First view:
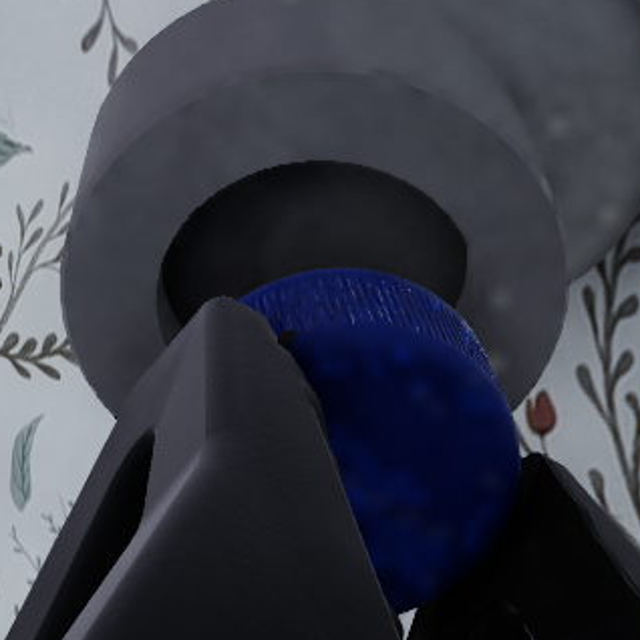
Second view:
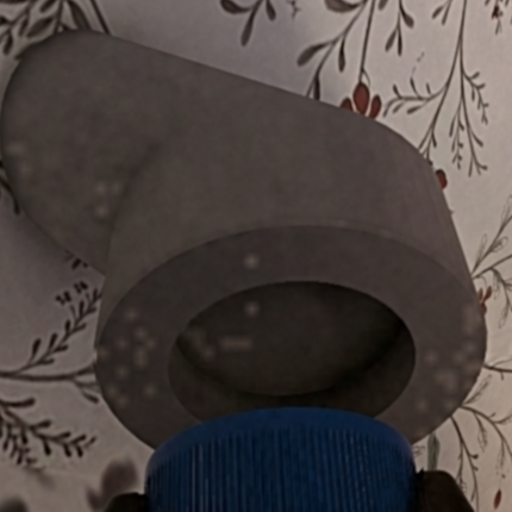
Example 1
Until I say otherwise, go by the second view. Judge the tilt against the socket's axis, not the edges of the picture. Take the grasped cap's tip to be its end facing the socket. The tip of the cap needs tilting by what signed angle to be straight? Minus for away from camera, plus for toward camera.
-10°
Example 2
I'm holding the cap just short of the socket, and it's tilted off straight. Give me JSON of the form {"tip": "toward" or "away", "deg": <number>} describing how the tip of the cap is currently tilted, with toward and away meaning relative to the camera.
{"tip": "toward", "deg": 10}
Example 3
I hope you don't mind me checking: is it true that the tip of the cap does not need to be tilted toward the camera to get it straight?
Yes
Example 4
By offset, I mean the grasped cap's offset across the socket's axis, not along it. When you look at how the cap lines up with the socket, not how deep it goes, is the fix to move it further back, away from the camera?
Yes
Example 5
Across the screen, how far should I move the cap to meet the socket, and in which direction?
2 mm to the right
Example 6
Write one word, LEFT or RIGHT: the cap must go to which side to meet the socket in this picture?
RIGHT
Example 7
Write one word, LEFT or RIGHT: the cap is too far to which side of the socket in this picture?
LEFT
